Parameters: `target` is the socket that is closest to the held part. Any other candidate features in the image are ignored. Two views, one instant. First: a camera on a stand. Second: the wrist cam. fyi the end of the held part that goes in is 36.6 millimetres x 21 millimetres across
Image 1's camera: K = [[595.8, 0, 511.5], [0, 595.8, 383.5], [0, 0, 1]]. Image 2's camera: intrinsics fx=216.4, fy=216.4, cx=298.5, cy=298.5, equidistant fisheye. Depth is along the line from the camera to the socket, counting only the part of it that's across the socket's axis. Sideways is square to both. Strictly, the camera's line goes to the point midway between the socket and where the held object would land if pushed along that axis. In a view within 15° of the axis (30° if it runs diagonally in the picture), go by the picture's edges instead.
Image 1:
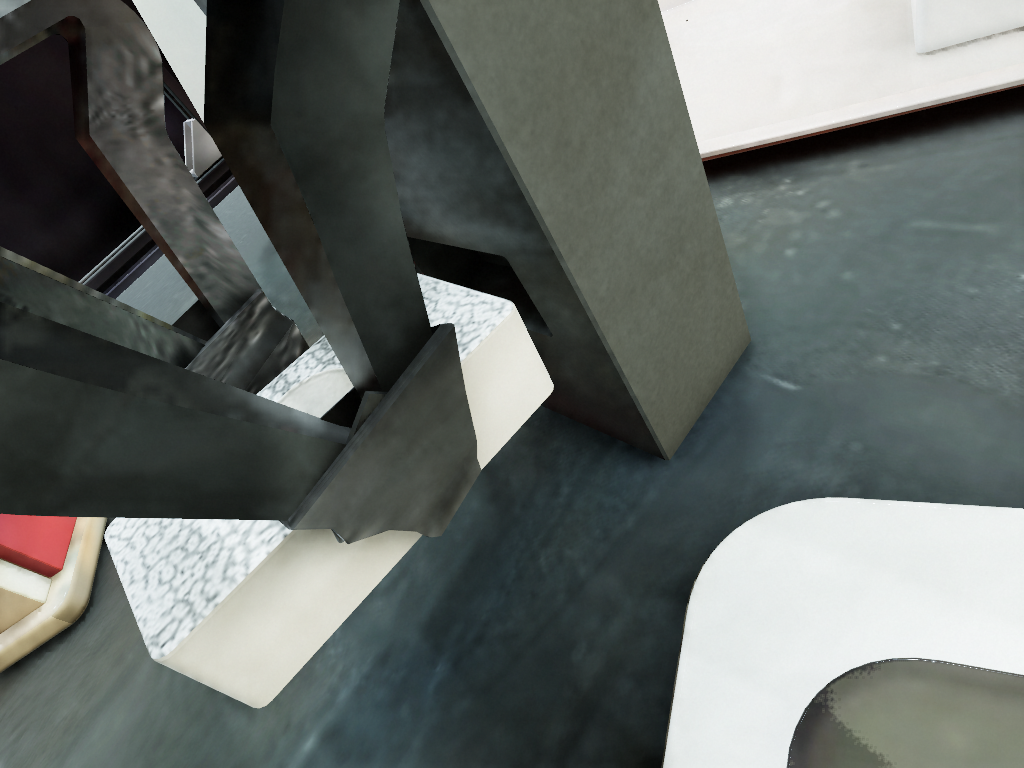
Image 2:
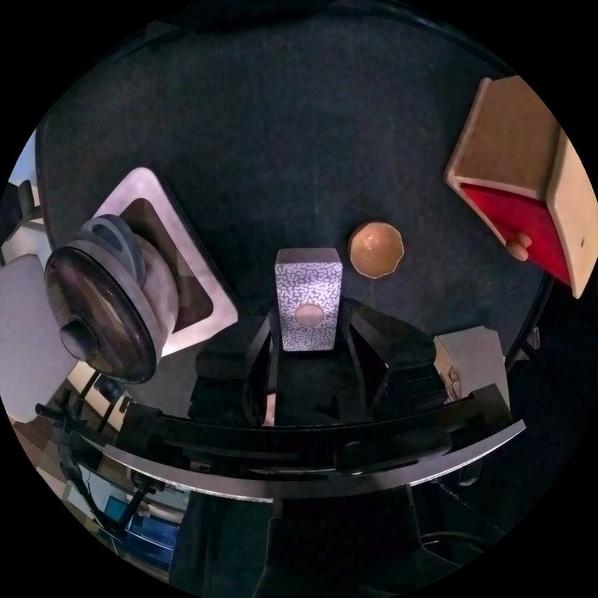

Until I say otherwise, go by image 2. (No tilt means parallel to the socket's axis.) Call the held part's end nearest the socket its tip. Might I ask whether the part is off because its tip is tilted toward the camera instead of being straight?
No

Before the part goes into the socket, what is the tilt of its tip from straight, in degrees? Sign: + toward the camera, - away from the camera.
-6°

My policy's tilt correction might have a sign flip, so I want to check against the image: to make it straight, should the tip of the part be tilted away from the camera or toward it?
The tip should be tilted toward the camera.

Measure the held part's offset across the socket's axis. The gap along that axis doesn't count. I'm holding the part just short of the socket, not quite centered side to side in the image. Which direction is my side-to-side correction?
Rightward.

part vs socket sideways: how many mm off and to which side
10 mm, left
